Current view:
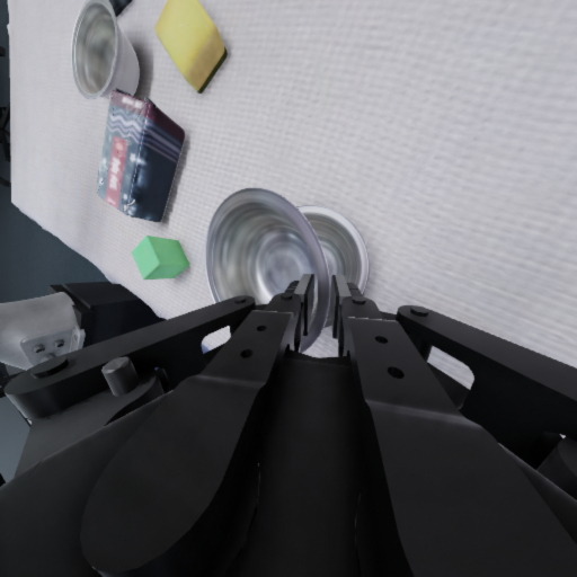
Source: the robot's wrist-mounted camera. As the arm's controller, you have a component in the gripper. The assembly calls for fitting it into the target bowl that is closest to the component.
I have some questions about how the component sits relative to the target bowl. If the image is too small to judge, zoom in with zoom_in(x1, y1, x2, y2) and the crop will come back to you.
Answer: zoom_in(190, 110, 400, 320)
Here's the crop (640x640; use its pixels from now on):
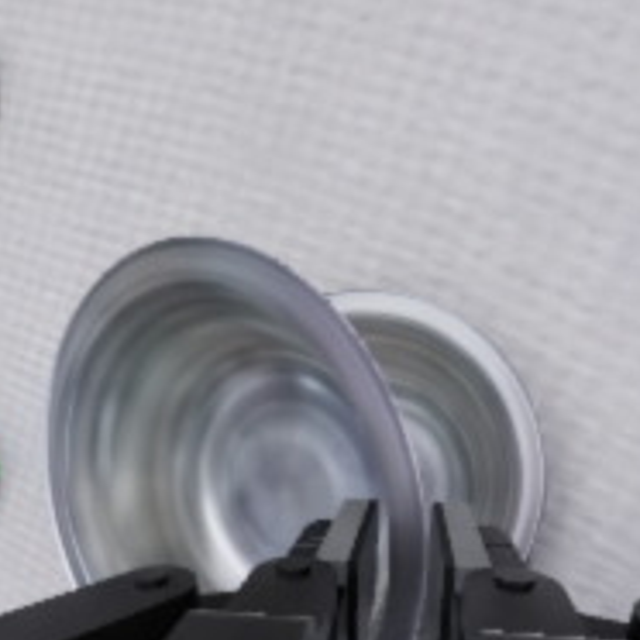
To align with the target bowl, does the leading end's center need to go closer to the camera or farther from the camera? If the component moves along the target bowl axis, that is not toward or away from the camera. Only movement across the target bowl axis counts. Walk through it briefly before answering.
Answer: Leading end at (289, 495), target bowl at (340, 486)
Gap along the axis ≈ 19.9 mm
Pushed straight in, it lands at (310, 494)
Its miss has a component of 30.9 px farther from the camera
Scale that way ≈ 2.65 px/mm
Offset = 30.9 / 2.65 = 11.7 mm
Answer: closer
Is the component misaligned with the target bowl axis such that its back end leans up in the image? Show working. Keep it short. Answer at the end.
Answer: Leading end at (289, 495)
30 mm back along its center line: (226, 513)
If it were straight, that would be at (248, 497)
The difference has a component of 15.8 px down in the image
At about 3.58 px/mm, that's 15.8 / 3.58 = 4.4 mm
Its back end leans asin(4.4 / 30) = 8° that way, so its leading end points up in the image
Answer: no
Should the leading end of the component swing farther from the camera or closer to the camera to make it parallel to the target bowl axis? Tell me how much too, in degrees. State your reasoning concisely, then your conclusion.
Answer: Leading end at (289, 495)
30 mm back along its center line: (226, 513)
If it were straight, that would be at (248, 497)
The difference has a component of 25.5 px farther from the camera
At about 3.19 px/mm, that's 25.5 / 3.19 = 8.0 mm
Its back end leans asin(8.0 / 30) = 15° that way, so its leading end points closer to the camera
Answer: 15° farther
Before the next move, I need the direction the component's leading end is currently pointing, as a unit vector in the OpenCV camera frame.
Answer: [0.59, -0.24, 0.77]
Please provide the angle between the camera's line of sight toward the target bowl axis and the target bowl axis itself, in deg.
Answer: 17
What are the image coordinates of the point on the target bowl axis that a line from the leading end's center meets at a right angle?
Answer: (322, 486)
